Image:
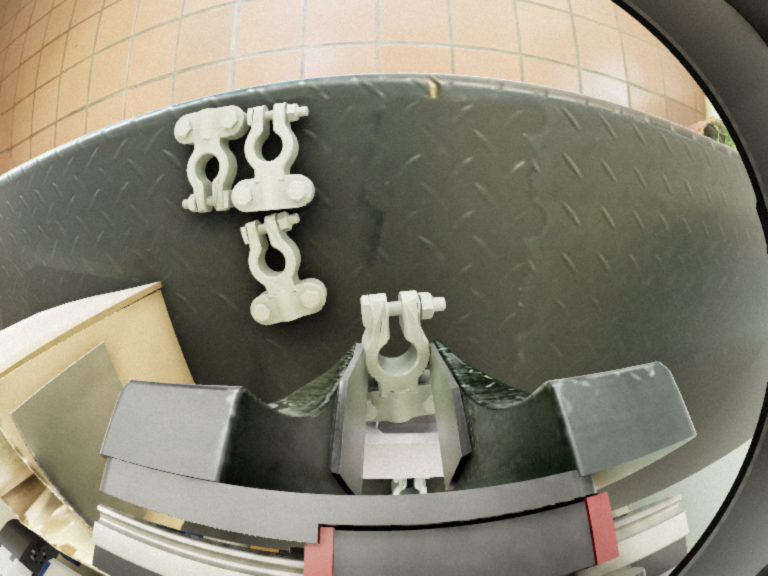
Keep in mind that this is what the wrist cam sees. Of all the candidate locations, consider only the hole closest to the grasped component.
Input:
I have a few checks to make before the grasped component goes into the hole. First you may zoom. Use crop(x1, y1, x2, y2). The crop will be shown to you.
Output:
crop(260, 250, 490, 480)
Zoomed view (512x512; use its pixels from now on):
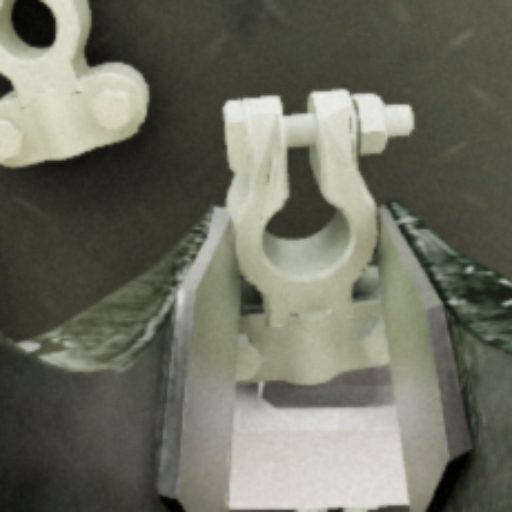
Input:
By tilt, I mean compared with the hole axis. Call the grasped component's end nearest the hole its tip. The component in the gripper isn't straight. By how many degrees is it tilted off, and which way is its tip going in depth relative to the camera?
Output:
10°, tip toward the camera
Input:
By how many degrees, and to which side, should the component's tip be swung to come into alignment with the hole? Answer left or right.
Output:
6 degrees, left
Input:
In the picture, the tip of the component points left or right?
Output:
right
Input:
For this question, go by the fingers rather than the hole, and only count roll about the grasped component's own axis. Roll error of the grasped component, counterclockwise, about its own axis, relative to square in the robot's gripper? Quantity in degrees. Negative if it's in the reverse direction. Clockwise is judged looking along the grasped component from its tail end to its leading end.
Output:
7
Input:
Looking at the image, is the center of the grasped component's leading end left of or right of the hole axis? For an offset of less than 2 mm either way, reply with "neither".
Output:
left
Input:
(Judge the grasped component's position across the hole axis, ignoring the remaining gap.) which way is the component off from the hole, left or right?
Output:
left
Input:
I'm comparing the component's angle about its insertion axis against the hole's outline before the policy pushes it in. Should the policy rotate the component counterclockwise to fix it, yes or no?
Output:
No.
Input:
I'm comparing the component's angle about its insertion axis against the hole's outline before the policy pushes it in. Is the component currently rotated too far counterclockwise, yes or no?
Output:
Yes.
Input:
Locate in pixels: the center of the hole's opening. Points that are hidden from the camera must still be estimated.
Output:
(367, 374)
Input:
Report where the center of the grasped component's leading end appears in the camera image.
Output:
(307, 361)
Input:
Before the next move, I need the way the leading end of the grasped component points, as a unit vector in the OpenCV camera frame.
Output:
[0.05, 0.94, 0.34]
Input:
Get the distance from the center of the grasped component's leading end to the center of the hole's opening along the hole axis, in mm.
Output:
4.7
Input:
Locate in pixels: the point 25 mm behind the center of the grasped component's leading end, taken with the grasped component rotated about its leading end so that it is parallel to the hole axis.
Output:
(314, 283)
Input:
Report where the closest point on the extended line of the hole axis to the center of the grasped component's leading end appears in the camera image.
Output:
(369, 361)
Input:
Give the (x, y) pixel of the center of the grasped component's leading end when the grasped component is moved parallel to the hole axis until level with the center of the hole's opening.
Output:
(306, 373)
